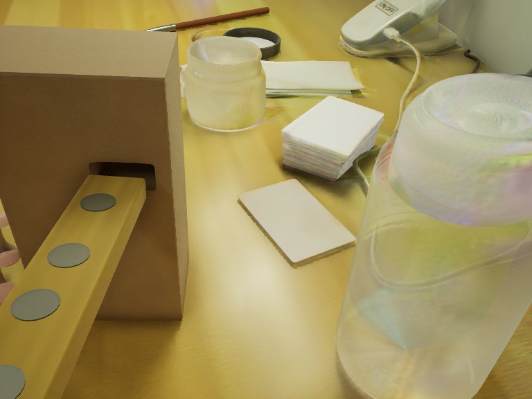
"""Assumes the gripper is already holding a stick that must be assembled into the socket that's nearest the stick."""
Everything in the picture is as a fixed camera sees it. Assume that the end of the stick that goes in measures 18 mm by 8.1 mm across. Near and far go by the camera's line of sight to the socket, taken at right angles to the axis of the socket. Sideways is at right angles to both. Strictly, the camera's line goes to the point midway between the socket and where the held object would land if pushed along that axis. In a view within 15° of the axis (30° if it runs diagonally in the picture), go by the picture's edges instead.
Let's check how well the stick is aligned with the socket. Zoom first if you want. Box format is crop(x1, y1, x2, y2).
crop(0, 90, 300, 390)
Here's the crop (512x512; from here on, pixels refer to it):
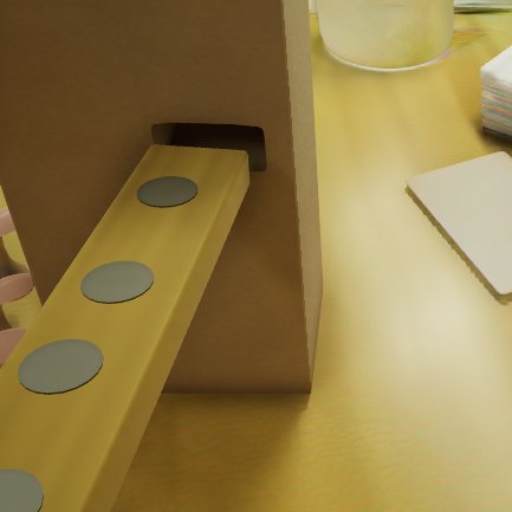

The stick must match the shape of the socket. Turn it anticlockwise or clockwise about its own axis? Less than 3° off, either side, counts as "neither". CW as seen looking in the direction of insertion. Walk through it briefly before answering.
Across its leading end, its midline runs from (152, 160) to (250, 167)
Matched to the socket, that would run from (152, 161) to (249, 166)
So it's rolled about 1° clockwise
Final answer: neither

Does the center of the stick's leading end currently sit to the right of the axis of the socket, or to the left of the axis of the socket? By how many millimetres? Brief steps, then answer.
Leading end at (201, 164), socket at (210, 147)
Gap along the axis ≈ 5.9 mm
Pushed straight in, it lands at (207, 145)
Its miss has a component of 3.0 px to the left
Scale that way ≈ 5.42 px/mm
Offset = 3.0 / 5.42 = 0.6 mm
Final answer: 0.6 mm left

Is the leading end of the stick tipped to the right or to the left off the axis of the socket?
right

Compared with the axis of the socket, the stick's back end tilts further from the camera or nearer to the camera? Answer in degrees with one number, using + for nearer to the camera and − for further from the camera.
+6

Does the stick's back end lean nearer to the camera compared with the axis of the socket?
yes

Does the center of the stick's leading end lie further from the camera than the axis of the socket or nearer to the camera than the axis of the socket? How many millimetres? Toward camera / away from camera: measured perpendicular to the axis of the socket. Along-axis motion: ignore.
0.3 mm nearer

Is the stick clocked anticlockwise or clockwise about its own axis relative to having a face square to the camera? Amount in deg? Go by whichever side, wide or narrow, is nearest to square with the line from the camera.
28° anticlockwise

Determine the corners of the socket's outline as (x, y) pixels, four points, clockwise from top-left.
(149, 121), (263, 125), (267, 171), (158, 169)
